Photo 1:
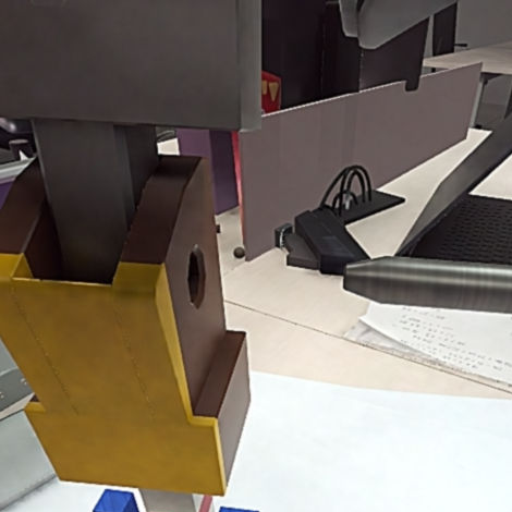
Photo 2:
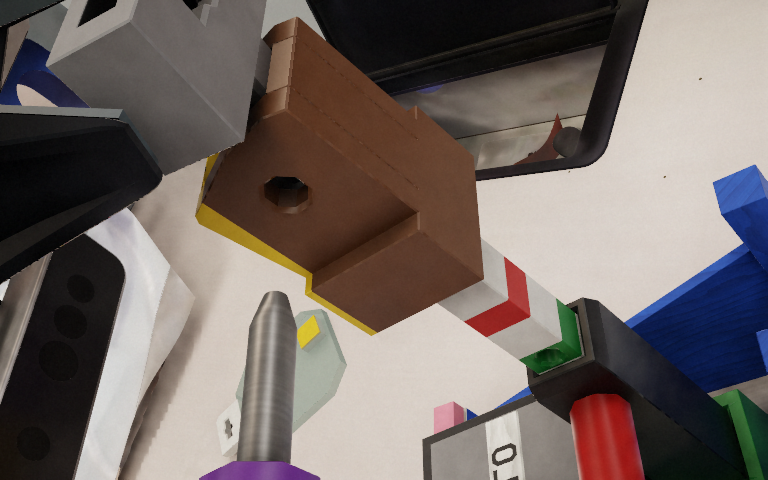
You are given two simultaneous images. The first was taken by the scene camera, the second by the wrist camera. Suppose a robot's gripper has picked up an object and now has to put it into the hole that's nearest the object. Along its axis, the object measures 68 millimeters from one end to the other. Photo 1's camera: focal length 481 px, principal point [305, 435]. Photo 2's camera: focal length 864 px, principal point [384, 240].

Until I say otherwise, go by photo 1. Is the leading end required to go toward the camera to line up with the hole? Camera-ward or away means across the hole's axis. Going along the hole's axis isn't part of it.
Yes
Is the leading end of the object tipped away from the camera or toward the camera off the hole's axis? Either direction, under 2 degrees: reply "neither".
neither
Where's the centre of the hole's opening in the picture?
[196, 277]
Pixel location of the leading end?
[343, 277]
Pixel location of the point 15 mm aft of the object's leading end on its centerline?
[441, 284]
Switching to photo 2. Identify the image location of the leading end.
[275, 296]
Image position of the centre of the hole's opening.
[285, 194]
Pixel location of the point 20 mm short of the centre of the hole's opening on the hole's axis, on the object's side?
[275, 290]
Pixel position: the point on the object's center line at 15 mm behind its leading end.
[269, 383]
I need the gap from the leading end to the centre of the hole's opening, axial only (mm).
22.6 mm
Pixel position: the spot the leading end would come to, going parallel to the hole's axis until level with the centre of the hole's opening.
[287, 187]
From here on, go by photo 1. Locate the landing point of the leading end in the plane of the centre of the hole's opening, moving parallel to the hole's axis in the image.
[198, 266]
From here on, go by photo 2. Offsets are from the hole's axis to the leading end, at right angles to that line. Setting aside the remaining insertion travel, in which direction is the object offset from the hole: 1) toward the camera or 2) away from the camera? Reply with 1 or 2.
1
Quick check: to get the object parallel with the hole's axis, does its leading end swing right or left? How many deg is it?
Right, 1 degree
